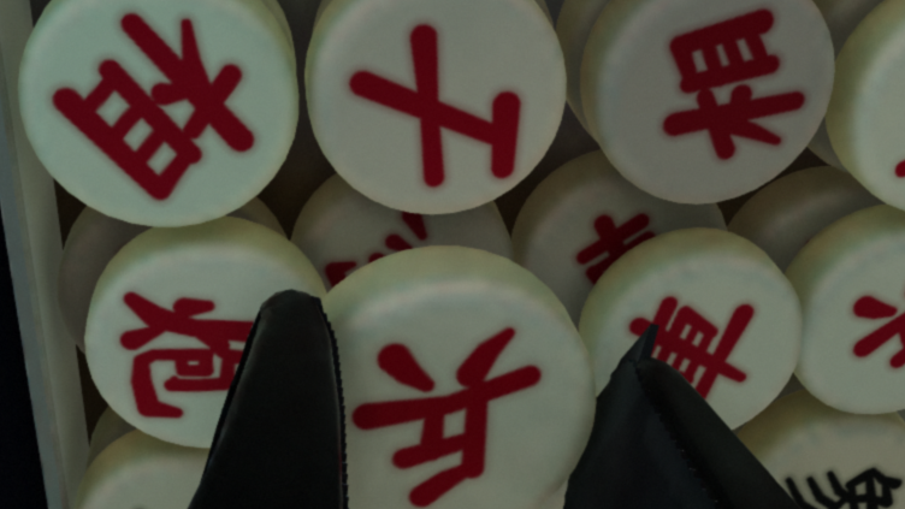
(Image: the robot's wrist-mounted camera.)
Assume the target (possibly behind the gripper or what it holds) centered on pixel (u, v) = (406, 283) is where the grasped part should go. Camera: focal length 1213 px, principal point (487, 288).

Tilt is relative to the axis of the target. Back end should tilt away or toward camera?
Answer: away

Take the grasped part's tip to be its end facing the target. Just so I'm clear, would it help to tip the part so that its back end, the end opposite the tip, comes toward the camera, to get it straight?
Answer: No

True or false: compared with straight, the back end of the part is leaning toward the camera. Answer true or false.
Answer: true

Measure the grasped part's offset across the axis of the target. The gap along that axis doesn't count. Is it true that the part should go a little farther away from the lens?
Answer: Yes

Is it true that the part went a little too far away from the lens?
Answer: No
